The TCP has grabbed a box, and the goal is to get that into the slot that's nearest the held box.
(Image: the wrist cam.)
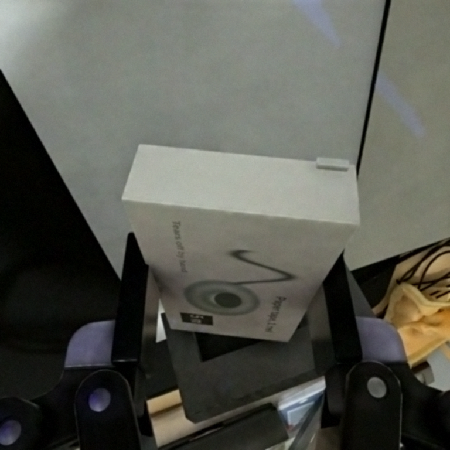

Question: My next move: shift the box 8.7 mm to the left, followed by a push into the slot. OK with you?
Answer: Not yet. That move goes the wrong way. Tilt the box's back end 3.7° to the left, pivoting on its leading end. Twist it 24.3° anticlockwise, as seen from its back end. Move the box 8.7 mm to the right. Then push it straight in.
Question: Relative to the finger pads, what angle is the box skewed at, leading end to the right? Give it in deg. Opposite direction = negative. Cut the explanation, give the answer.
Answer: -0.5
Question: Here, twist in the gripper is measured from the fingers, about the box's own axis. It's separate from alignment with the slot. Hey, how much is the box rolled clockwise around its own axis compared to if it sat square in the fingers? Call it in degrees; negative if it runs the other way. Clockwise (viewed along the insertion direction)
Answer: 7.0
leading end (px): (231, 317)
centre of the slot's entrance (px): (251, 322)
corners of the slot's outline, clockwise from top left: (189, 321), (297, 285), (314, 322), (200, 362)
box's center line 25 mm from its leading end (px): (233, 296)
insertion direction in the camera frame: [0.05, 0.53, 0.85]
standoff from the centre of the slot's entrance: 6.1 mm
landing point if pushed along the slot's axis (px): (231, 321)
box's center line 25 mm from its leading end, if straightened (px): (228, 295)
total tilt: 3.7°
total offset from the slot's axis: 8.7 mm
